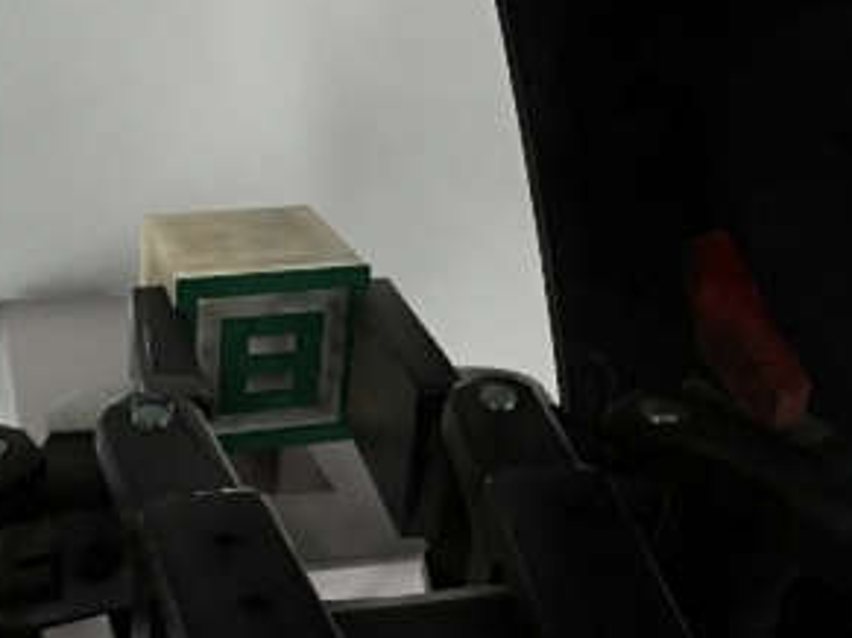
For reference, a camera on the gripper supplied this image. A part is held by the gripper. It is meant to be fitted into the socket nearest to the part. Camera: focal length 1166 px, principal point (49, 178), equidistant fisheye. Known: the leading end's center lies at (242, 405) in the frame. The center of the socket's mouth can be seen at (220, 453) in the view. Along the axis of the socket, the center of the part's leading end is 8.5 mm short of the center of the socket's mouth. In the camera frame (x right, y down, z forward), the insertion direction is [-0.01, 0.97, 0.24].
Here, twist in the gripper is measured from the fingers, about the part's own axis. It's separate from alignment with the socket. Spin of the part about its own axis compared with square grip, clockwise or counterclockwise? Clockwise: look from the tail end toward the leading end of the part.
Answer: counterclockwise
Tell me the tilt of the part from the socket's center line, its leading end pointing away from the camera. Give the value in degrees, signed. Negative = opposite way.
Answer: 4
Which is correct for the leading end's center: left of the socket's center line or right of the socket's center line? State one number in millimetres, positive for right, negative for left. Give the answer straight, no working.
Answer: 2.9
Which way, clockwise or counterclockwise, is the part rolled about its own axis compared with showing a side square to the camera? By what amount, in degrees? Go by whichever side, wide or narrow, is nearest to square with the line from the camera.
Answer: counterclockwise, 16°
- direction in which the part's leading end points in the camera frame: [0.02, 0.95, 0.30]
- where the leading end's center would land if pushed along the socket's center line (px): (238, 453)
